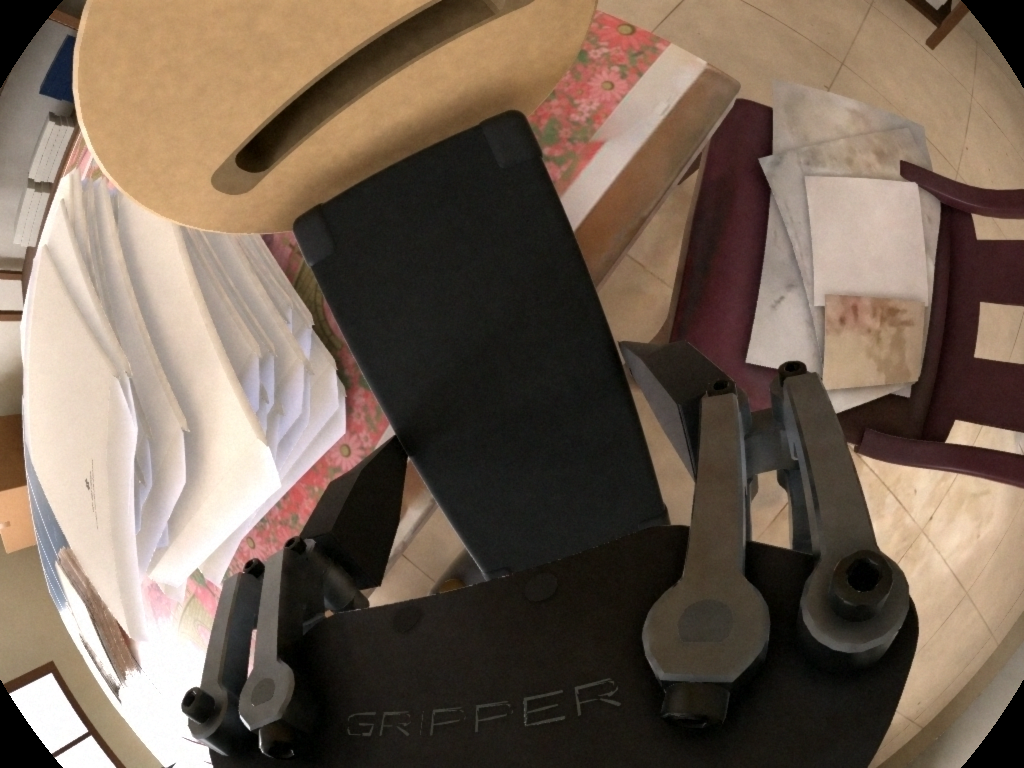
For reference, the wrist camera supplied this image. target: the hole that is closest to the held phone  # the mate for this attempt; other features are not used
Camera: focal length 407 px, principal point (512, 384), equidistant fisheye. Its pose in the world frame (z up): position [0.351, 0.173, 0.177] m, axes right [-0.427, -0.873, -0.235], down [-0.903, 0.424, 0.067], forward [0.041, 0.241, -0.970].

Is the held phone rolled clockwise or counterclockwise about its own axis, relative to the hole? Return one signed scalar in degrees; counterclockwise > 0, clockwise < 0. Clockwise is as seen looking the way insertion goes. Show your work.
Across its leading end, its midline runs from (293, 220) to (516, 107)
Matched to the hole, that would run from (299, 220) to (515, 103)
So it's rolled about 5° clockwise
So: -5
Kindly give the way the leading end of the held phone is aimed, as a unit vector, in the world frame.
[0.94, -0.10, 0.34]
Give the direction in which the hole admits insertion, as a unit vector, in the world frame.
[1.00, 0.00, 0.00]
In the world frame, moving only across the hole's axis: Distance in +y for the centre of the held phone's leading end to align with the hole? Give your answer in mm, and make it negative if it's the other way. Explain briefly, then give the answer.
Move right ≈ 0.2 mm, along [0.00, -0.96, -0.26]
Move away from the camera ≈ -31.2 mm, along [0.00, 0.26, -0.96]
y: 0.2 × -0.96 + -31.2 × 0.26 = -8.3 mm
So: -8.3
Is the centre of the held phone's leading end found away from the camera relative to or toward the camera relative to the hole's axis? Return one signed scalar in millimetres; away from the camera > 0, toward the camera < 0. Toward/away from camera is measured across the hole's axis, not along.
31.2
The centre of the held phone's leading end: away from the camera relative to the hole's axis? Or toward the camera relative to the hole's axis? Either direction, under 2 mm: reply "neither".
away
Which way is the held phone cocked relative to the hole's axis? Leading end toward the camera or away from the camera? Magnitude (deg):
21 deg toward
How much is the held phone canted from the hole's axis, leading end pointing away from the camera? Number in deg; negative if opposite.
-21
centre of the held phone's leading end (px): (396, 160)
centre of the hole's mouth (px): (358, 73)
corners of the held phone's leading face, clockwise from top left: (287, 220), (516, 103), (516, 111), (299, 220)
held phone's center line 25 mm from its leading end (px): (428, 231)
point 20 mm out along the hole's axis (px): (379, 120)
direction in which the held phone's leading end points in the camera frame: [-0.39, -0.87, -0.31]
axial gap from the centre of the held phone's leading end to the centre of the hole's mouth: 9.4 mm
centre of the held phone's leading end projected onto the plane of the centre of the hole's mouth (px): (387, 140)
